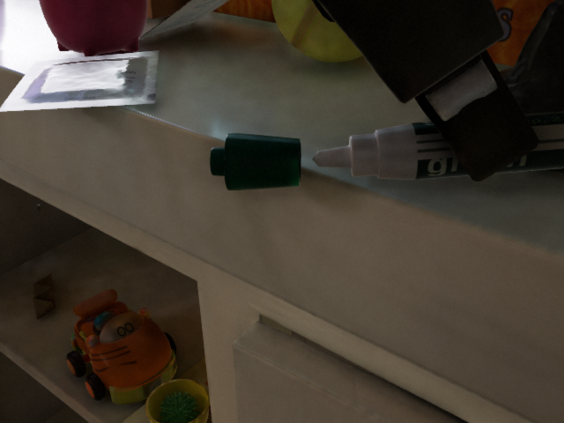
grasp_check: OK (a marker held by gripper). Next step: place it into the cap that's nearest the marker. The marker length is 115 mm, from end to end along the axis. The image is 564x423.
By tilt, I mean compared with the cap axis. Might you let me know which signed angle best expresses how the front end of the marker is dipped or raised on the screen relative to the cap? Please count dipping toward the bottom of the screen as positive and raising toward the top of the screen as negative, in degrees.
+5.1°
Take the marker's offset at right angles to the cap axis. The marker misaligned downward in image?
No
